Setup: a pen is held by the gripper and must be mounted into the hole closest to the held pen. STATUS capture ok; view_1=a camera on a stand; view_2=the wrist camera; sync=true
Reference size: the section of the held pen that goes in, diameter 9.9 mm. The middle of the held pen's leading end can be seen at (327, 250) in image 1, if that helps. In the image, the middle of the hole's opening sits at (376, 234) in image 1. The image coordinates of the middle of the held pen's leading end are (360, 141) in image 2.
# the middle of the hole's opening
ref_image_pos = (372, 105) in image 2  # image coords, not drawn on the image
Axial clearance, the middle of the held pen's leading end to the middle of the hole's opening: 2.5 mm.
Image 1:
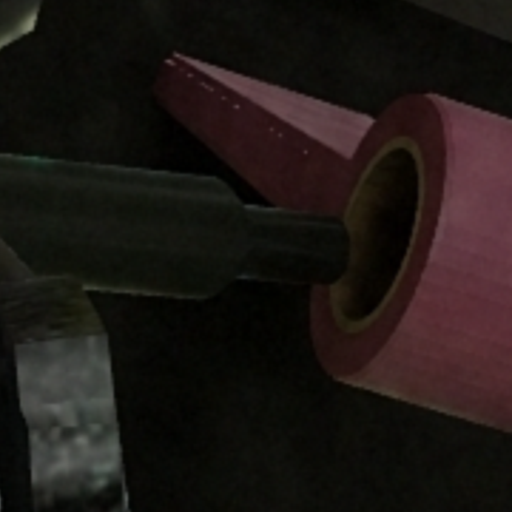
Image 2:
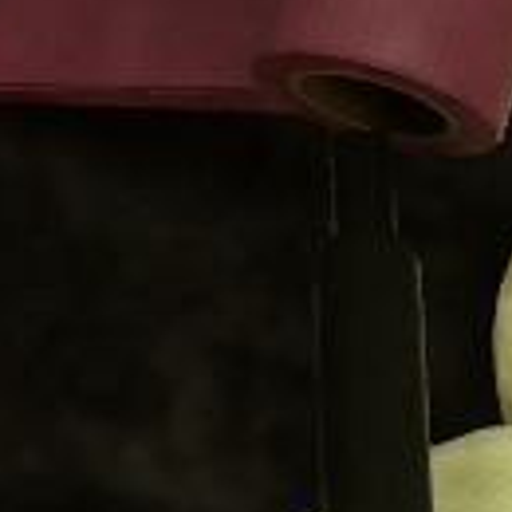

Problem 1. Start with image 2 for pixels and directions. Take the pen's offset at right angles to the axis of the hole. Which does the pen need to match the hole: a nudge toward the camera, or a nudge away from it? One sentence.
It needs a nudge toward the camera.
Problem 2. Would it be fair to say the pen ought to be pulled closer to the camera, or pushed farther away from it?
pulled
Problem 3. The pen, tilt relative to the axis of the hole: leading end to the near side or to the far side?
Far side
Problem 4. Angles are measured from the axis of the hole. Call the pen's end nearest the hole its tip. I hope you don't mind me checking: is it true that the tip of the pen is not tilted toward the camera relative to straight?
Yes
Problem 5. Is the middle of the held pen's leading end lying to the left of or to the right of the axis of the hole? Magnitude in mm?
0.0 mm
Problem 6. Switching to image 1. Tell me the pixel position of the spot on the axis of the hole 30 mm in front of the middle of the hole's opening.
(45, 130)
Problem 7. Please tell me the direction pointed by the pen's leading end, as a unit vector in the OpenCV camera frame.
[0.78, 0.11, 0.61]
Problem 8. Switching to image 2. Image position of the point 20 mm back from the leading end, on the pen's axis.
(369, 335)
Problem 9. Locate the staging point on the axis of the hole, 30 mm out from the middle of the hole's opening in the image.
(275, 400)
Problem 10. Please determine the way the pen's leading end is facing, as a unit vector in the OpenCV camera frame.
[0.02, -0.94, 0.34]
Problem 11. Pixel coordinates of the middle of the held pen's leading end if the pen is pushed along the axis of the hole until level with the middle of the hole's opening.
(368, 117)
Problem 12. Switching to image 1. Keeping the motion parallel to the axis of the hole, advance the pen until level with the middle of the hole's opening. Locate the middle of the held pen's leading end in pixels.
(354, 258)
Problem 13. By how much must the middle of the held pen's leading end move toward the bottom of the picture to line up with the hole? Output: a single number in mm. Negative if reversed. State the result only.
-2.5
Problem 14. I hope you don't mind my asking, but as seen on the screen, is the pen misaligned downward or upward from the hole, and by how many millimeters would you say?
Downward, 2.5 mm
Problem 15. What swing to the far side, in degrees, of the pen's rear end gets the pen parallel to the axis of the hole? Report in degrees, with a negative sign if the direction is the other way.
19
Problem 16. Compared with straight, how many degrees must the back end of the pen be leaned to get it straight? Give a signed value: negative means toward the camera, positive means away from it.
+19°
